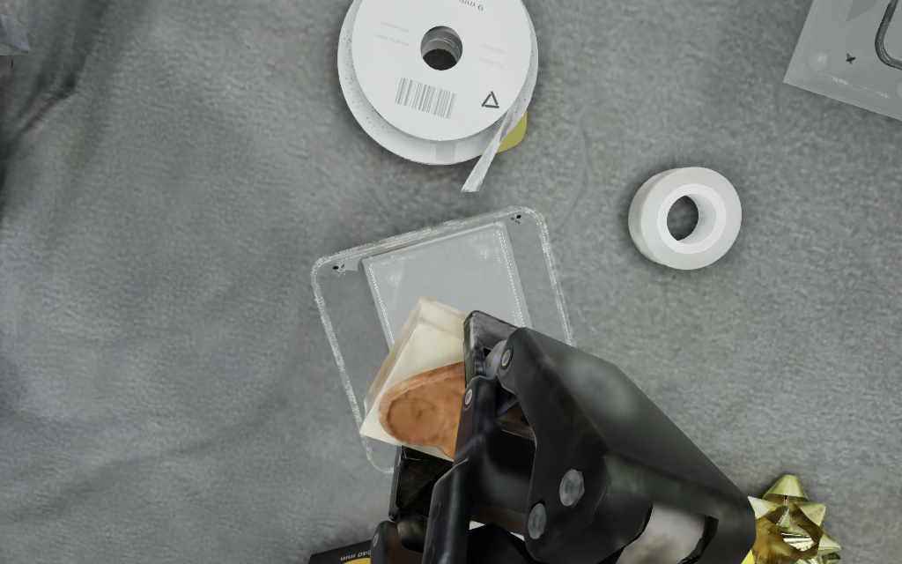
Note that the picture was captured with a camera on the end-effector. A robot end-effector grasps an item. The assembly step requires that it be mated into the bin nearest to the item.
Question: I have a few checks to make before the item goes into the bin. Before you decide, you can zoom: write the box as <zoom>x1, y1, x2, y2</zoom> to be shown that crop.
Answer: <zoom>190, 0, 700, 510</zoom>
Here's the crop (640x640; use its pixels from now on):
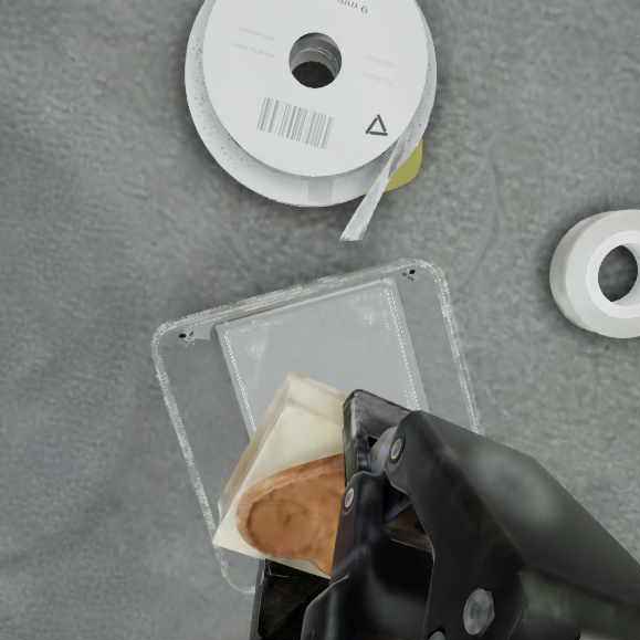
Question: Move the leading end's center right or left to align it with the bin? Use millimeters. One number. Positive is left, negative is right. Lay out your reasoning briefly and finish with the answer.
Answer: Leading end at (331, 467), bin at (329, 432)
Gap along the axis ≈ 32.7 mm
Pushed straight in, it lands at (329, 436)
Its miss has a component of 0.6 px left
Scale that way ≈ 2.93 px/mm
Offset = 0.6 / 2.93 = 0.2 mm
Answer: -0.2
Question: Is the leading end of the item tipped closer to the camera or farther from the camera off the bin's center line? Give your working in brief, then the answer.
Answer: If it were straight, the item would be seen about 19° from end-on
It's seen about 39° from end-on
Its tail end leans 39 - 19 = 20° farther from the camera, so its leading end points closer to the camera
Answer: Closer
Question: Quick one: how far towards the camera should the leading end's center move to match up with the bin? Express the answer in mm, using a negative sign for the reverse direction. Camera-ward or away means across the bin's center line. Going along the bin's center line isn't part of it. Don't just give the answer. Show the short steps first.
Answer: Leading end at (331, 467), bin at (329, 432)
Gap along the axis ≈ 32.7 mm
Pushed straight in, it lands at (329, 436)
Its miss has a component of 3.2 px farther from the camera
Scale that way ≈ 2.84 px/mm
Offset = 3.2 / 2.84 = 1.1 mm
Answer: 1.1
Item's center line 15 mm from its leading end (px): (333, 502)
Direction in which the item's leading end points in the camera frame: [-0.04, -0.49, 0.87]
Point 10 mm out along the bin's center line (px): (330, 441)
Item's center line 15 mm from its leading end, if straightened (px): (332, 485)
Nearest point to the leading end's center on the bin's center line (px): (331, 463)
